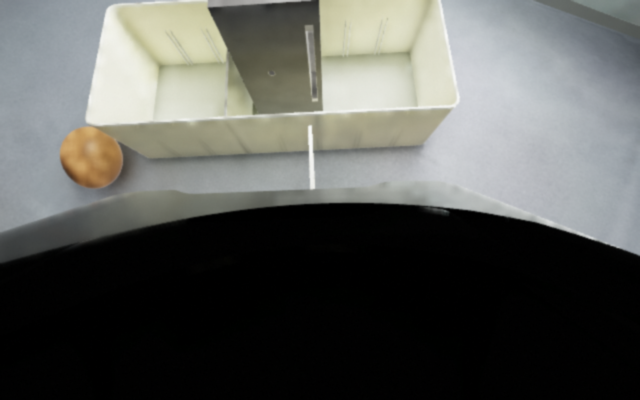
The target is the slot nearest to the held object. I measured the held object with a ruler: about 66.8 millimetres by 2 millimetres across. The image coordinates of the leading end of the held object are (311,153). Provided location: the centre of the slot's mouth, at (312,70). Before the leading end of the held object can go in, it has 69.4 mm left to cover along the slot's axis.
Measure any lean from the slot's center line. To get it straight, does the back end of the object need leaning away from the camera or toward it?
Away from the camera
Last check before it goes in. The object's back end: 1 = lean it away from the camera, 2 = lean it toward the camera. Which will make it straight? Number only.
1
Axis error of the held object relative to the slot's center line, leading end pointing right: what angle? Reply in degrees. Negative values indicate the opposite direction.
0
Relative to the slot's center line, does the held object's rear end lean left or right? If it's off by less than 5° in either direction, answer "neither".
neither
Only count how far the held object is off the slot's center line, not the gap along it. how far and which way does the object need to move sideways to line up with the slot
3 mm right
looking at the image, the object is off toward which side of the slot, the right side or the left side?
the left side
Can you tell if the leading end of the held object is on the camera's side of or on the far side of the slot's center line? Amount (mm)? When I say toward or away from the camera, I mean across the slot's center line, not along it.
0 mm
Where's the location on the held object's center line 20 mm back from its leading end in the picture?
(312,179)
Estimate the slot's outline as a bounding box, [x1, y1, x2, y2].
[305, 30, 317, 98]
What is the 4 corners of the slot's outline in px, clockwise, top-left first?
(305,31), (313,30), (317,98), (312,98)
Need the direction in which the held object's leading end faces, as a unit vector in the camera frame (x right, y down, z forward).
[-0.04, -0.95, 0.32]
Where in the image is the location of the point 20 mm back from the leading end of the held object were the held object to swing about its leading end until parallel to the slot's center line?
(312,180)
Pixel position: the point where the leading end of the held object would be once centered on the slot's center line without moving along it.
(316,153)
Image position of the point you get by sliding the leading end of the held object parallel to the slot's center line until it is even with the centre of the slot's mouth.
(308,71)
